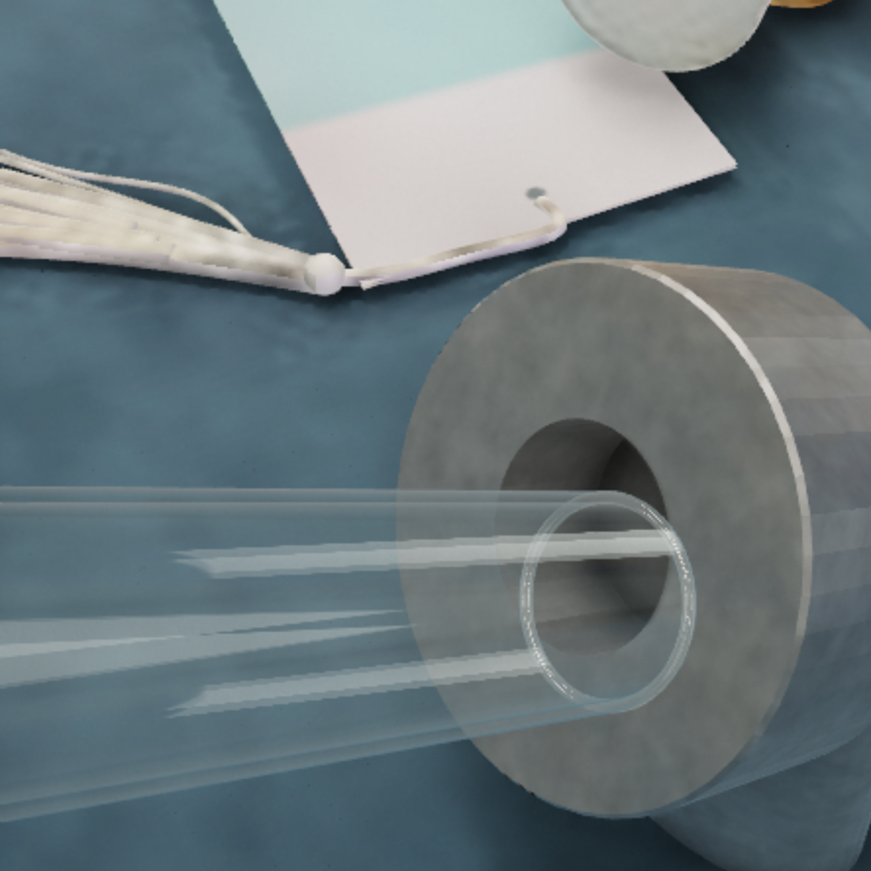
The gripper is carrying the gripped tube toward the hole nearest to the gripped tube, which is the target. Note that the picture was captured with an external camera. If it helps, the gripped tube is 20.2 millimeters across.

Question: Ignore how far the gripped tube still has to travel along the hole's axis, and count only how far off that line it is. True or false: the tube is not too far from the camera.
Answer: True

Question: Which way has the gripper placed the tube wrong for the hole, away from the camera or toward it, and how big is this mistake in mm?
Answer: Toward the camera, 7.7 mm.

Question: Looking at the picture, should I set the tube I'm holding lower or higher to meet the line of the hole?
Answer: higher

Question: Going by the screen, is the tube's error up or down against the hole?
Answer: The error is down on the screen.

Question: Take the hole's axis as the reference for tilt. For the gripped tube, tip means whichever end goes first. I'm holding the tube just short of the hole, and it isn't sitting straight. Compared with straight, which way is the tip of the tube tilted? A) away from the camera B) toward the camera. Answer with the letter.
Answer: A

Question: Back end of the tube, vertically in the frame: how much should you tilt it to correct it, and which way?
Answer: 3°, down
